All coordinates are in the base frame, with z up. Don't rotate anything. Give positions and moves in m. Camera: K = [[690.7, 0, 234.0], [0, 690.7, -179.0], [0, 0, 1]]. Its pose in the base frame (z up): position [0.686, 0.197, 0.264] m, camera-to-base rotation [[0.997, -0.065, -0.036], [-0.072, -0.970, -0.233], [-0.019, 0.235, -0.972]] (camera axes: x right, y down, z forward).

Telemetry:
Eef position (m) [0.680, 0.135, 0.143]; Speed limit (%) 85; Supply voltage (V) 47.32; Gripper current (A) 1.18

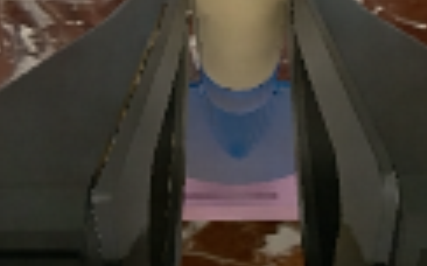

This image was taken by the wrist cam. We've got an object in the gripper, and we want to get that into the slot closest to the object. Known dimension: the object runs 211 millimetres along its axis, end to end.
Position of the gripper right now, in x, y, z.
[0.680, 0.135, 0.143]
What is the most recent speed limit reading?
85%
